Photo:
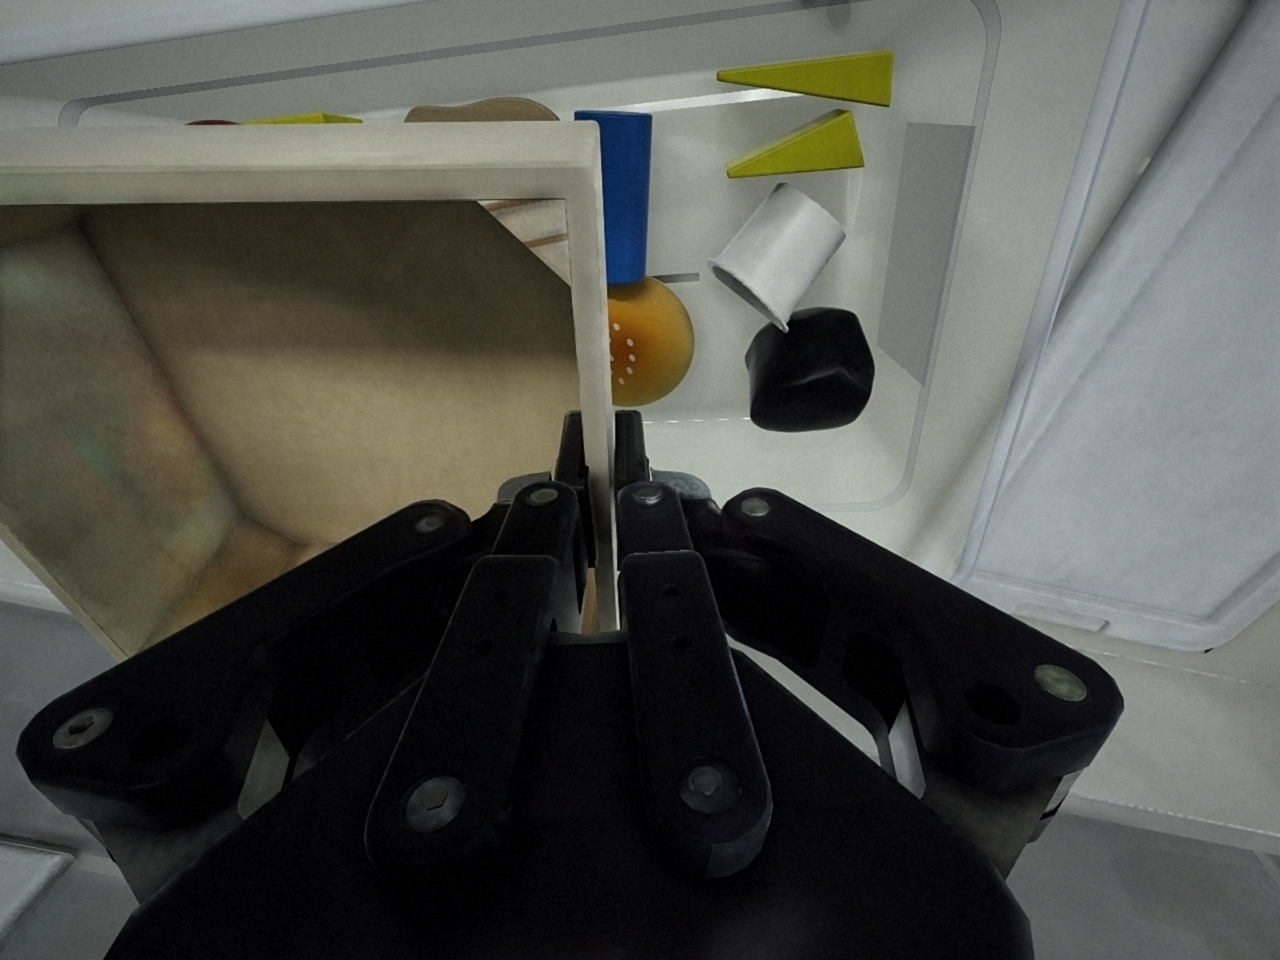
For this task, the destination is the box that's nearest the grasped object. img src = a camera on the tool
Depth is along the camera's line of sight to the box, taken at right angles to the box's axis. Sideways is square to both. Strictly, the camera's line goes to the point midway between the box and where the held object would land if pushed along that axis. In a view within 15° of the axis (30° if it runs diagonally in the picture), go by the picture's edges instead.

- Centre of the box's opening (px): (488,384)
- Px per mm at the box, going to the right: 3.2
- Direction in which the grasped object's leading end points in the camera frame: [-0.04, -0.61, 0.79]
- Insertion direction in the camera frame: [0.10, -0.56, 0.82]
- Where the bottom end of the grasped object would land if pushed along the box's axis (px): (413,361)

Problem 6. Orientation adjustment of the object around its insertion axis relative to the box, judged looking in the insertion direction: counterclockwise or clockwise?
counterclockwise

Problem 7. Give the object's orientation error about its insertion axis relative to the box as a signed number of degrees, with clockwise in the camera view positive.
5°
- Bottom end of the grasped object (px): (393,380)

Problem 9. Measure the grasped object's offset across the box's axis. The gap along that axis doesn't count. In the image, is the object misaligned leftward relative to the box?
Yes

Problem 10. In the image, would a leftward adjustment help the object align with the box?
No

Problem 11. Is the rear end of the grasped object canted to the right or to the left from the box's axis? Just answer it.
Right

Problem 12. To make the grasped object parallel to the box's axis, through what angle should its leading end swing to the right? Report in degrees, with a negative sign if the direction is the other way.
8
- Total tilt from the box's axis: 9°
